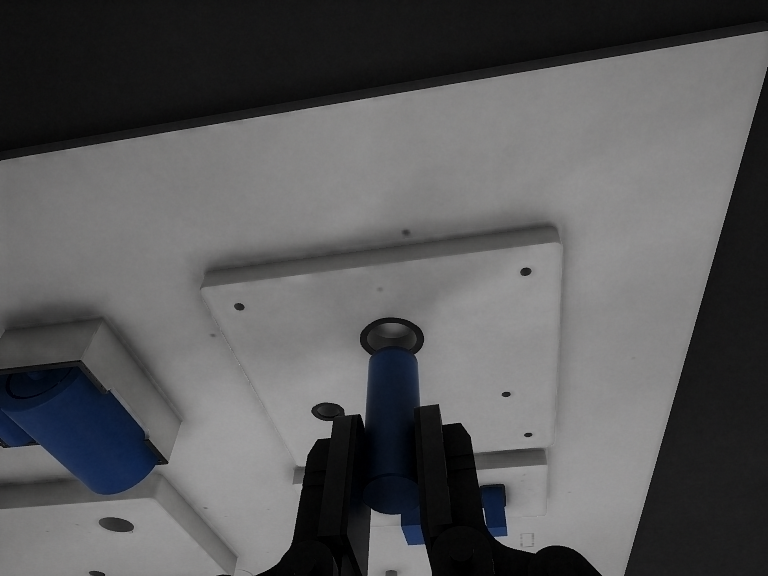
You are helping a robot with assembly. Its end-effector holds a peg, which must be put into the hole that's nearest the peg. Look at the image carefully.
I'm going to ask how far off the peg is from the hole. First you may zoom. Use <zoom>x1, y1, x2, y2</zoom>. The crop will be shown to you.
<zoom>240, 230, 580, 570</zoom>
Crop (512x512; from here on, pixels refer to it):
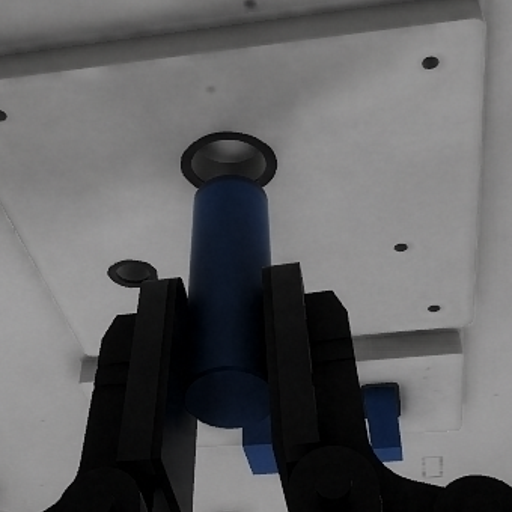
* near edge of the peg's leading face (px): (231, 172)
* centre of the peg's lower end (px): (230, 202)
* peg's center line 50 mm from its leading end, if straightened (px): (230, 430)
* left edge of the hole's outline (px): (191, 165)
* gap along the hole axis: 11 mm
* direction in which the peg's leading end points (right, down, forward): [0.02, -0.54, 0.84]
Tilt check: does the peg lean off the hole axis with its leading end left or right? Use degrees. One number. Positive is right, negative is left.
0
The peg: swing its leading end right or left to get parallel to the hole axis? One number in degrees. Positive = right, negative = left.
0
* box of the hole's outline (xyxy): [191, 139, 266, 189]
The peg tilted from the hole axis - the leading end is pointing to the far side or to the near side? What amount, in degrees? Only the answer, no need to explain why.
far side, 11°
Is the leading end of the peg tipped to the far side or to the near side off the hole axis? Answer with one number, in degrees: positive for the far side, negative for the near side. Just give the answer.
11
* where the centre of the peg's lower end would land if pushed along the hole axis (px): (230, 163)
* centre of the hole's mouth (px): (228, 165)
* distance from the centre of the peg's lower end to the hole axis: 1 mm
